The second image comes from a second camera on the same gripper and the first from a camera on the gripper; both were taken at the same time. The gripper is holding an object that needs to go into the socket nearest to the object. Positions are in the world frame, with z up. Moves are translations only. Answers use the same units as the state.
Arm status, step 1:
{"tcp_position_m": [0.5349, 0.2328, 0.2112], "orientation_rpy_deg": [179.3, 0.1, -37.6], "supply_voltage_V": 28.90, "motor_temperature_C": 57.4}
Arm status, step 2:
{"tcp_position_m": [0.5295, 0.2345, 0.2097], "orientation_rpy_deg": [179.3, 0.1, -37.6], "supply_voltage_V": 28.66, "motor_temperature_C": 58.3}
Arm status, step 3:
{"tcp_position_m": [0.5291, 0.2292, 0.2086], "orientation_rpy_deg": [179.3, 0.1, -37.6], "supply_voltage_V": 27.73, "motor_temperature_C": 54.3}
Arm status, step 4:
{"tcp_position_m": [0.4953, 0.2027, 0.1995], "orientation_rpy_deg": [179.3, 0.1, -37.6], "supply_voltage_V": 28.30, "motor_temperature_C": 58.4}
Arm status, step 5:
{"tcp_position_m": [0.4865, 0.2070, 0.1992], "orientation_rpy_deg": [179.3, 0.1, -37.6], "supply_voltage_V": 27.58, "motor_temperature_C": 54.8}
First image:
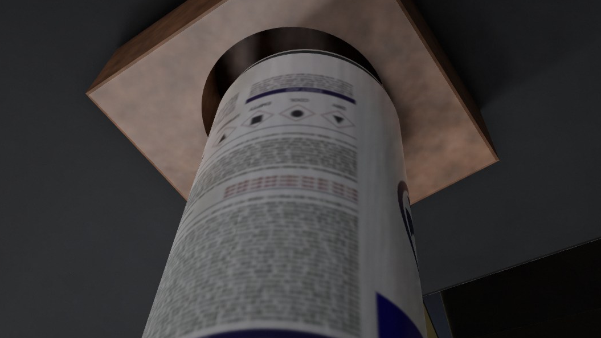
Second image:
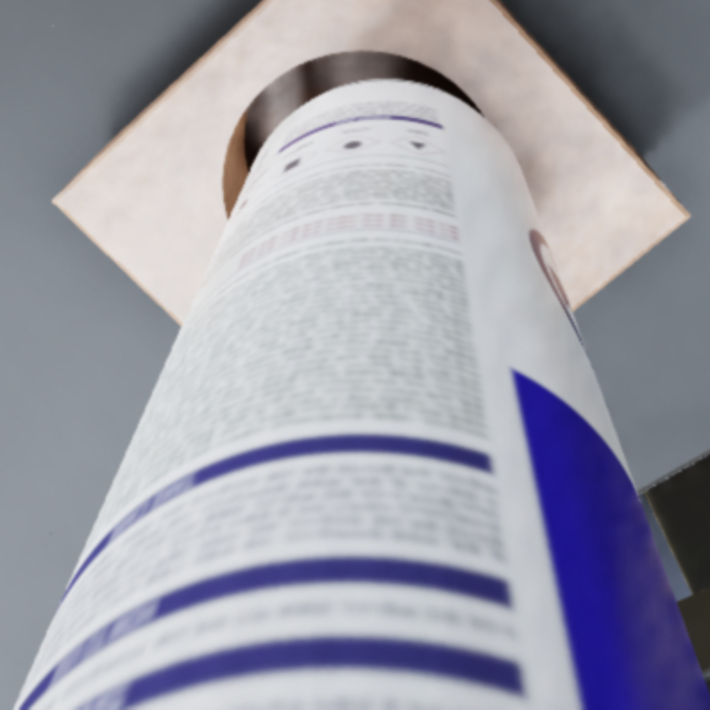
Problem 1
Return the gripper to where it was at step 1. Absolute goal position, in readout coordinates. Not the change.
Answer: [0.5349, 0.2328, 0.2112]

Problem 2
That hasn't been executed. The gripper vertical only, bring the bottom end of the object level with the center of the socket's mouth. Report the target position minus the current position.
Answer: [0.0000, 0.0000, -0.0012]
